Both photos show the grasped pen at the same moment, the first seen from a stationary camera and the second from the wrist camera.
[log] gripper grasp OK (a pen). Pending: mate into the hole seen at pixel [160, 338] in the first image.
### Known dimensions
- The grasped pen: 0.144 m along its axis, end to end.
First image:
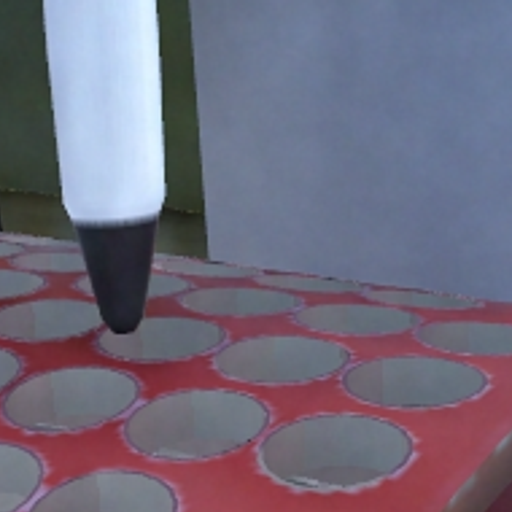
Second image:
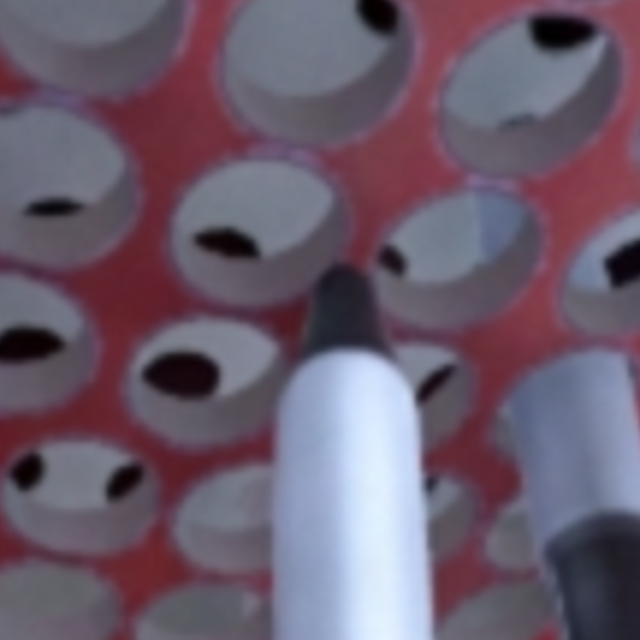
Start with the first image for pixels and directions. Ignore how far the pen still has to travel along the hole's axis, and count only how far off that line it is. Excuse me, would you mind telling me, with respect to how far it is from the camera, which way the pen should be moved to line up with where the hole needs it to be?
Farther from the camera
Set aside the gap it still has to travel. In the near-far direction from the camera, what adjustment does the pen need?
Move it farther from the camera.
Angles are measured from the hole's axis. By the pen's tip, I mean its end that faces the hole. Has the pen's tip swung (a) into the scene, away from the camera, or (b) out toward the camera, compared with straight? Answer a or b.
b
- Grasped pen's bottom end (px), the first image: (124, 331)
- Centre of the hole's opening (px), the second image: (257, 234)
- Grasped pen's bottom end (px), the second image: (343, 275)
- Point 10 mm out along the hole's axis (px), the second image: (272, 331)
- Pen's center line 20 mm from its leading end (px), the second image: (348, 484)
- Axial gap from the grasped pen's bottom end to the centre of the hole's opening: 2.9 mm
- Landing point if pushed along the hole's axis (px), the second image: (338, 248)
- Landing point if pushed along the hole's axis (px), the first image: (126, 358)
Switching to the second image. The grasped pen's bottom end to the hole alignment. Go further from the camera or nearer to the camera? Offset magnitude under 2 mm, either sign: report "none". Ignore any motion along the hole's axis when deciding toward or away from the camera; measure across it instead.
Nearer
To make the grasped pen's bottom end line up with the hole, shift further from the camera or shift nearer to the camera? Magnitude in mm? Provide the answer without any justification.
2.7 mm nearer
